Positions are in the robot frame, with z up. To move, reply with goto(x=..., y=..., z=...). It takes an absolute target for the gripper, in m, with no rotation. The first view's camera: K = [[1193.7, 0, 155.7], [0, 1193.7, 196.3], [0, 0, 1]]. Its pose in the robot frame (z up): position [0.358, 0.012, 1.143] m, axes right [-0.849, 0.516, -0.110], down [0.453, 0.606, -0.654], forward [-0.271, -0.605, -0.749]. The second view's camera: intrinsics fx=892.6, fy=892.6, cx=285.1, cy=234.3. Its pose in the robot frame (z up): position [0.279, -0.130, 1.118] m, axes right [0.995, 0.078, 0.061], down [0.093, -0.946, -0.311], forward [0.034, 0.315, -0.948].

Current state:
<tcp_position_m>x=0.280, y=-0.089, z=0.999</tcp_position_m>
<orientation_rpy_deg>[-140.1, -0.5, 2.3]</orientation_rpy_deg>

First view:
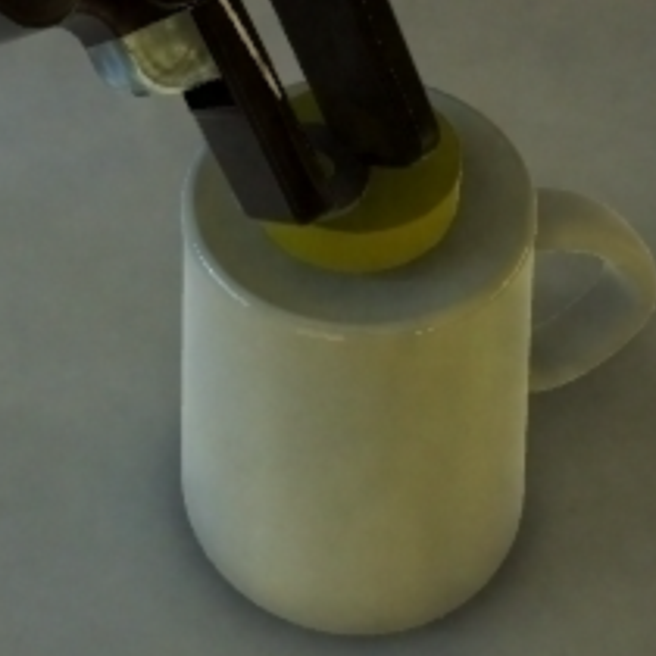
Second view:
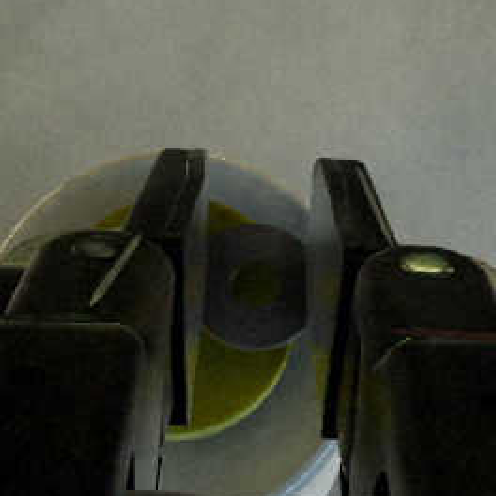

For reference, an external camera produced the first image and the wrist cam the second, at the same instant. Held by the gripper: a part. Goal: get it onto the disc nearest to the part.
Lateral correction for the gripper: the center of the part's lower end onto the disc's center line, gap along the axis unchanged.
goto(x=0.269, y=-0.092, z=0.999)
